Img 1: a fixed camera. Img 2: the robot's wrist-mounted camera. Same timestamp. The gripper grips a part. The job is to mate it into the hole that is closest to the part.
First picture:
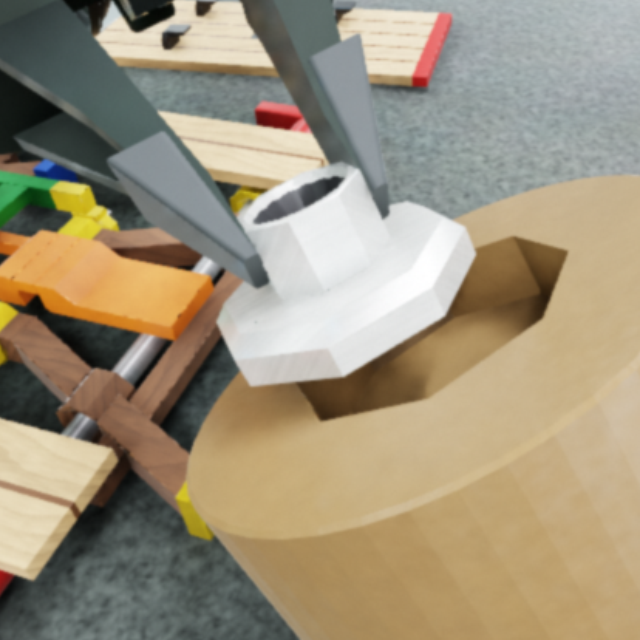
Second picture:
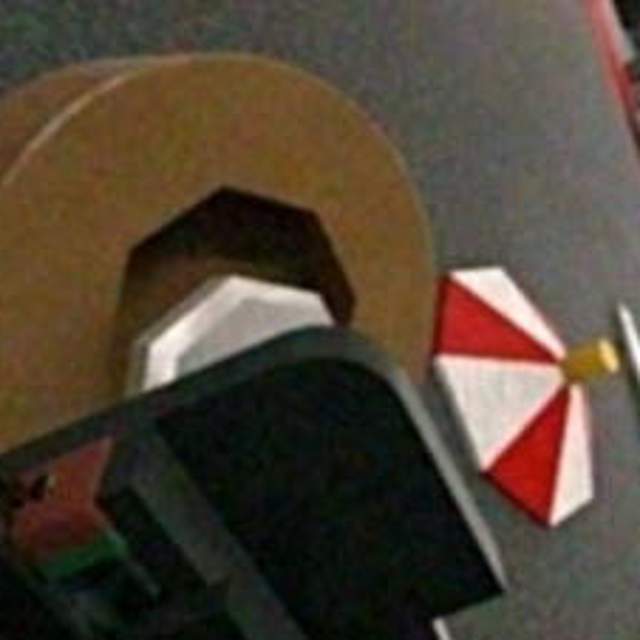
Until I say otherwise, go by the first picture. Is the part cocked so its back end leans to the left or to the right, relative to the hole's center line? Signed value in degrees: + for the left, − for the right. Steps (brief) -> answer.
Leading end at (350,302)
20 mm back along its center line: (303,209)
If it were straight, that would be at (293,211)
The difference has a component of 9.5 px to the right
At about 5.72 px/mm, that's 9.5 / 5.72 = 1.7 mm
Its back end leans asin(1.7 / 20) = 5° that way, so its leading end points to the left
So: -5
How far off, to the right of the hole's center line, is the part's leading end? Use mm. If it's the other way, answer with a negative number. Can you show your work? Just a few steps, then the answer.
Leading end at (350,302), hole at (426,319)
Gap along the axis ≈ 6.8 mm
Pushed straight in, it lands at (368,331)
Its miss has a component of 55.8 px to the left
Scale that way ≈ 5.45 px/mm
Offset = 55.8 / 5.45 = 10.2 mm
So: -10.2
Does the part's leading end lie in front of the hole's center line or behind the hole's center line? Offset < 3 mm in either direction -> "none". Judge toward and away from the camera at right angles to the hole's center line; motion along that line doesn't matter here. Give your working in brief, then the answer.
The first picture: leading end at (350,302), hole at (426,319)
The second picture: leading end at (238,411), hole at (242,331)
Let g be the gap along the axis, d the offset away from the first picture's camera, and s the offset to the right in the first picture
s ≈ -10.2 mm
In the first picture it looks 9.7 mm out along the axis: 0.93 g + 0.37 d + 0.02 s = 9.7
In the second picture it looks 4.0 mm out along the axis: 0.55 g - 0.6 d - 0.58 s = 4.0
Solving: g = 6.9 mm, d = 9.5 mm
So: behind
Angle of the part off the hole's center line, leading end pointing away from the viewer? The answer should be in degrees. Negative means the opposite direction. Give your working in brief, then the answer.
If it were straight, the part would be seen about 72° from end-on
It's seen about 65° from end-on
Its back end leans 72 - 65 = 7° toward the viewer, so its leading end points away from the viewer
So: +7
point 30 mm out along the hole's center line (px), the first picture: (340,171)
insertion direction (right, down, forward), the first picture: [0.48, 0.80, 0.36]
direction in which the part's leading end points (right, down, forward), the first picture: [0.38, 0.80, 0.46]
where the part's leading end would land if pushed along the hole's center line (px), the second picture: (219,402)
